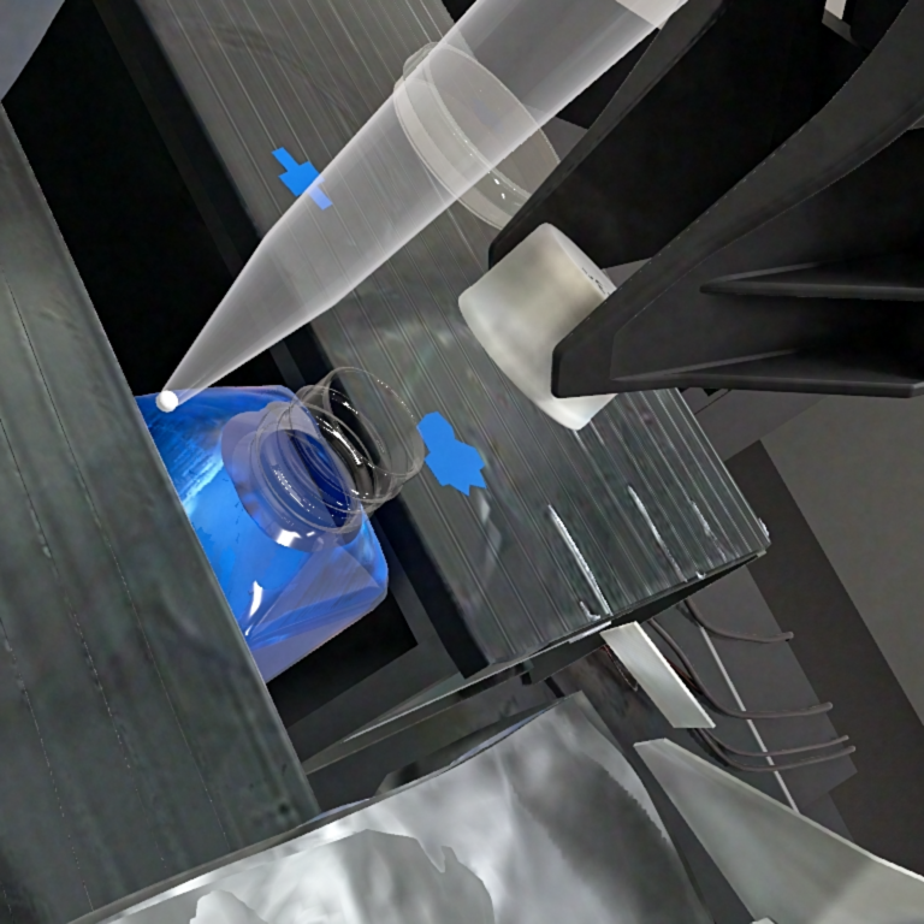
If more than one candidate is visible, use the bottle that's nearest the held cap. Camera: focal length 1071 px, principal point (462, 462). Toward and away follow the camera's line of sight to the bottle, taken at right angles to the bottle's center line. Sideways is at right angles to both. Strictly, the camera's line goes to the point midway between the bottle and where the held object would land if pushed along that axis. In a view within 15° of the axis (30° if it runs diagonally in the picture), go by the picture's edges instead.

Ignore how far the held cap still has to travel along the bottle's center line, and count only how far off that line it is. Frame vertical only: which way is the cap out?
Toward the bottom

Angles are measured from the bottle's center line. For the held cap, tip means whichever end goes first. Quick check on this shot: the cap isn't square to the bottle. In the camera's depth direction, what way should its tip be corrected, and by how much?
Away from the camera, 14°

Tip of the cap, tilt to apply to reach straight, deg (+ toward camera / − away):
-14°

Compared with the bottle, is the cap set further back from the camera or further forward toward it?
Further forward

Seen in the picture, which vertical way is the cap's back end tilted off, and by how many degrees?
Up, 4°

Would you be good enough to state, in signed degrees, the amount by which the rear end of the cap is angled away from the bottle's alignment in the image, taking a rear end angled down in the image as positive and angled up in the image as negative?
-4°

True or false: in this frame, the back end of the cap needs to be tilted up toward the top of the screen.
False
